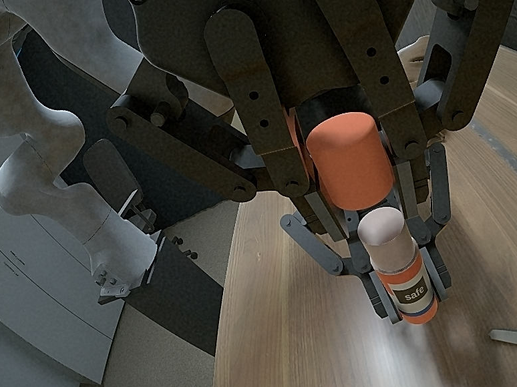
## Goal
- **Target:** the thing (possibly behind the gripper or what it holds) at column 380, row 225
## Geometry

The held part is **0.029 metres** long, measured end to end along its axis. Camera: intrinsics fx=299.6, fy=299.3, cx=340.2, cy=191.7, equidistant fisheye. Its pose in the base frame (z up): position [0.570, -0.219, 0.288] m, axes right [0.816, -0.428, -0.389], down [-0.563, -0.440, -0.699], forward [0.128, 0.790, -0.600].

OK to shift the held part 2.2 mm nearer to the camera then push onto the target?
No. That move goes the wrong way. Tilt the held part's rear end 4 degrees to the left, pivoting on its lower end. Move the held part 2.2 mm further from the camera. Then slide it straight on.
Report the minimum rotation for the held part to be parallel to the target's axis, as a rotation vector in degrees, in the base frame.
[-2, -3, 0]
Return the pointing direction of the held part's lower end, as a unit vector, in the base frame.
[-0.06, 0.03, -1.00]
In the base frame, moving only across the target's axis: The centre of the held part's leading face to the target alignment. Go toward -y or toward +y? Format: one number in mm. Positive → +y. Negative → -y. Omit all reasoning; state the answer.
2.1
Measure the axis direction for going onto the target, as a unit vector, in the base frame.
[0.00, 0.00, -1.00]
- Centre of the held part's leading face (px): (361, 186)
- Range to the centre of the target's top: 14.5 cm
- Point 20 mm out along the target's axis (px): (366, 196)
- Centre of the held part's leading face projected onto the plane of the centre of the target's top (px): (381, 228)
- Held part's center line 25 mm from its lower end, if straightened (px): (337, 139)
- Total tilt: 4 degrees
